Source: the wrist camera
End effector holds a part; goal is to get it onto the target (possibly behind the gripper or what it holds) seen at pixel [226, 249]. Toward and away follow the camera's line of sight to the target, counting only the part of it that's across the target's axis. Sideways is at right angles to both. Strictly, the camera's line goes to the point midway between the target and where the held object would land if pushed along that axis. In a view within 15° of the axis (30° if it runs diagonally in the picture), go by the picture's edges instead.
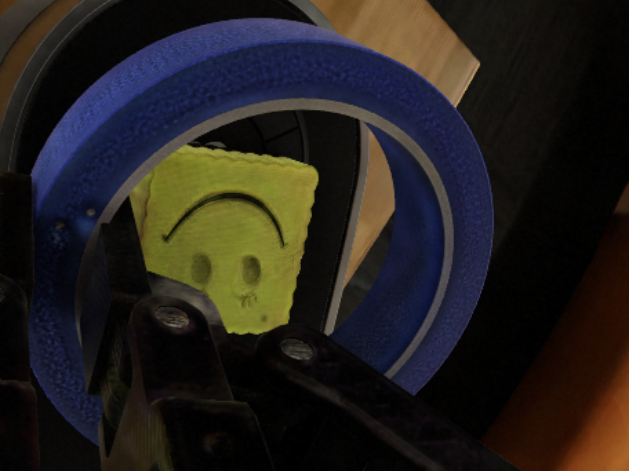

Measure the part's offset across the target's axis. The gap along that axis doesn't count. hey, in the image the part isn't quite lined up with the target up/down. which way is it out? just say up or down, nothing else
up
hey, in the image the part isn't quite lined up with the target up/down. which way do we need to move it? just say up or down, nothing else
down
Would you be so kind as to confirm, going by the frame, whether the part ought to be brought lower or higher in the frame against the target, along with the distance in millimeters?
Lower, 4.1 mm
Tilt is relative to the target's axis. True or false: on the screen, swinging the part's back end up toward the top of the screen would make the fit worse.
False
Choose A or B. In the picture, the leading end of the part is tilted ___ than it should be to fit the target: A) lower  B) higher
B
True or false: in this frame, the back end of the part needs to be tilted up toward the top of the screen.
True
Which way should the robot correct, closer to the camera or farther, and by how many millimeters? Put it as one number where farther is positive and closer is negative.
+12.4 mm
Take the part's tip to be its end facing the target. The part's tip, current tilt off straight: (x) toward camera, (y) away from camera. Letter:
y
